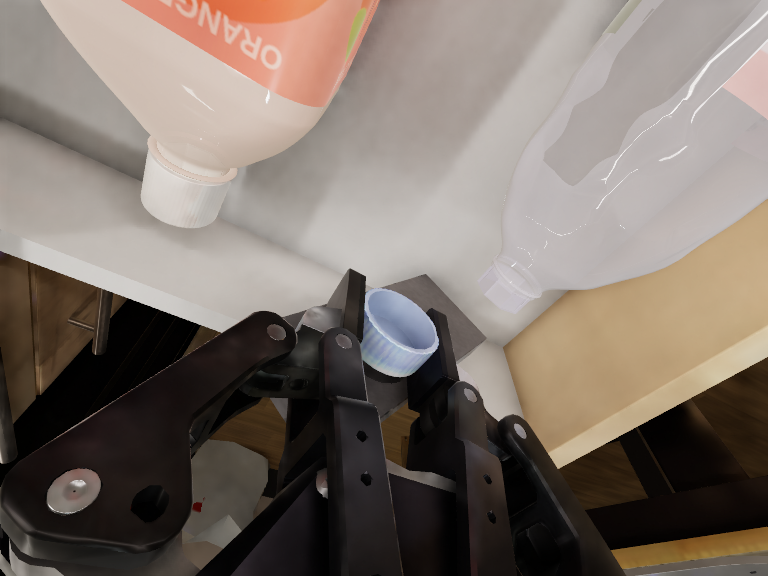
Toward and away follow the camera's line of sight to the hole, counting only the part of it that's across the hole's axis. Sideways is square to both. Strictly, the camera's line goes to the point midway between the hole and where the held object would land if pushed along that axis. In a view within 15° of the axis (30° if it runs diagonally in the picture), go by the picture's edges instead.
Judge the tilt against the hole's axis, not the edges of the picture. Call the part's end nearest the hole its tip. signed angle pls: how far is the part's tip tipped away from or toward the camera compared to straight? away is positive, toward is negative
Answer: -5.5°

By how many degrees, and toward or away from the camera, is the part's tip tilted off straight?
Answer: 5.5 degrees, toward the camera.

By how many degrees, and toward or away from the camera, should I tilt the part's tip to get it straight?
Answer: 5.5 degrees, away from the camera.

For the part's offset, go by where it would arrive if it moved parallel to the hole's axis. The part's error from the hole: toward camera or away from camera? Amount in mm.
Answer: Toward camera, 14 mm.

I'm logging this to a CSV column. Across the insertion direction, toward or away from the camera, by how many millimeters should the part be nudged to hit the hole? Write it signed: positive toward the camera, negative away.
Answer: -14

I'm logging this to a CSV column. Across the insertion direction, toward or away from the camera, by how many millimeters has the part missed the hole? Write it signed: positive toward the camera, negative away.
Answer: 14
